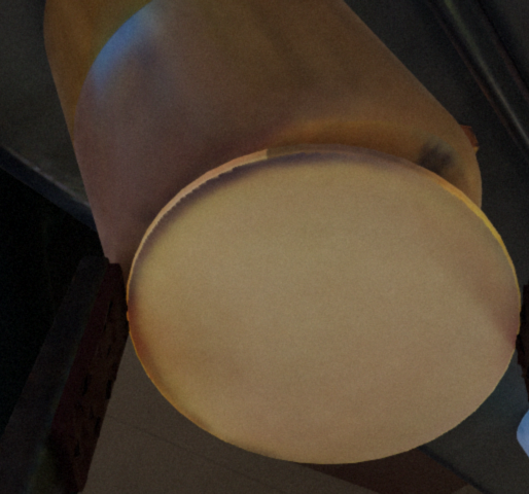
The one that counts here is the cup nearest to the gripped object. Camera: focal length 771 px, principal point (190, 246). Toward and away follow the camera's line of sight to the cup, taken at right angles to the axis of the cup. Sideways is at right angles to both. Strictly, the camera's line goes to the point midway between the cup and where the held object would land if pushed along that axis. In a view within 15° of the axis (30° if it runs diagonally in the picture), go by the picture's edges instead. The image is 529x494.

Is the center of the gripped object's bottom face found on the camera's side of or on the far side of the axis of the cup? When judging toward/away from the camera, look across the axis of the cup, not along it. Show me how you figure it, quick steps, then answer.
Leading end at (315, 318), cup at (318, 279)
Gap along the axis ≈ 17.8 mm
Pushed straight on, it lands at (282, 256)
Its miss has a component of 37.5 px towards the camera
Scale that way ≈ 3.06 px/mm
Offset = 37.5 / 3.06 = 12.3 mm
So: Camera's side

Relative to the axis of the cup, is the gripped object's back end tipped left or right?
Left

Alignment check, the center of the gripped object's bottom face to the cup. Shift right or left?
Right

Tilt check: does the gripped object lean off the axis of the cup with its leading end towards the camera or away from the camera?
Away

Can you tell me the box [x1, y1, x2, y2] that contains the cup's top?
[154, 137, 475, 388]

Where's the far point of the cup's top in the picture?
(361, 362)

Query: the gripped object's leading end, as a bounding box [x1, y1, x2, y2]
[129, 142, 516, 454]
